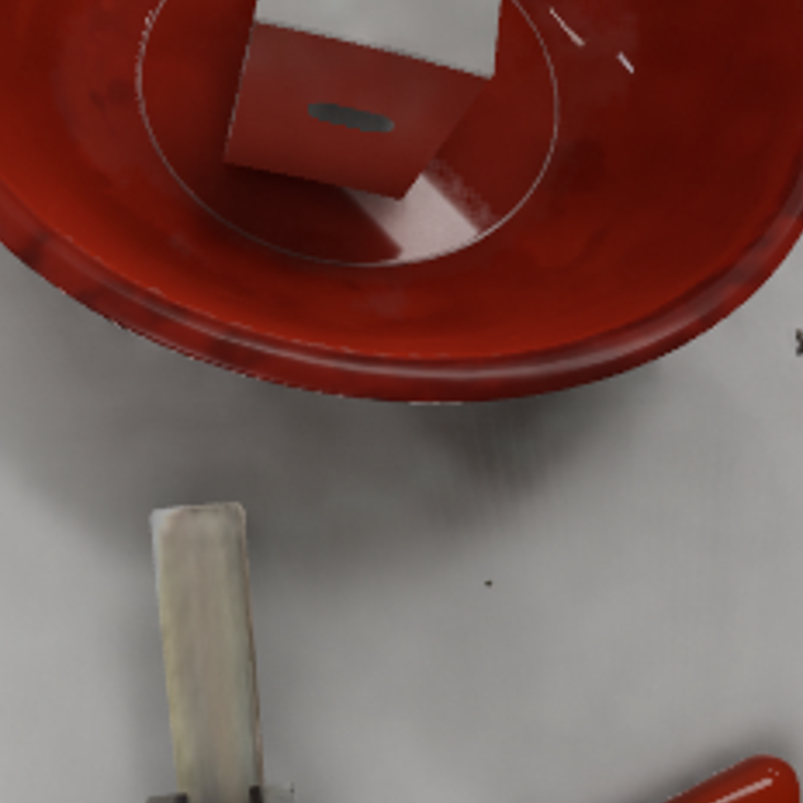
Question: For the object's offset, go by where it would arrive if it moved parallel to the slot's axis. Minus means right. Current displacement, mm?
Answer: 13.3 mm
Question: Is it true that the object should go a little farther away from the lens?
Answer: Yes
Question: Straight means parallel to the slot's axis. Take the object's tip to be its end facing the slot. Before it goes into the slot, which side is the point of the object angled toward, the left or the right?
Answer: It's angled toward the left.
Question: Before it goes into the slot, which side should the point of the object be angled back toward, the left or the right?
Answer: It should be angled back toward the right.
